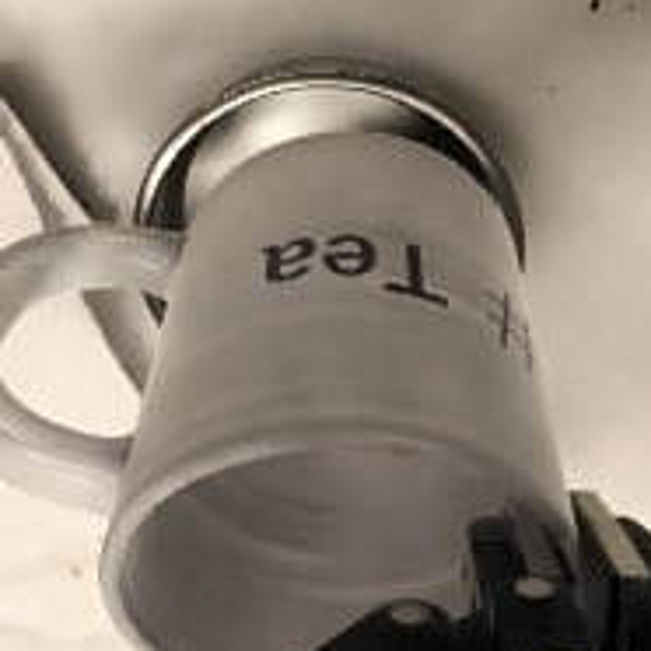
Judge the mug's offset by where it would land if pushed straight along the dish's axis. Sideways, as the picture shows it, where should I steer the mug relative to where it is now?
Further left

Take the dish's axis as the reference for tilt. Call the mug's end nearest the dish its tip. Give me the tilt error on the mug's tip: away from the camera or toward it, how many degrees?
Toward the camera, 4.0°

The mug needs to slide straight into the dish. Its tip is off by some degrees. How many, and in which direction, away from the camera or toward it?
4.0 degrees, toward the camera.

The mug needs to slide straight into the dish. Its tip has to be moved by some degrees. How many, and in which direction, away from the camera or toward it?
4.0 degrees, away from the camera.
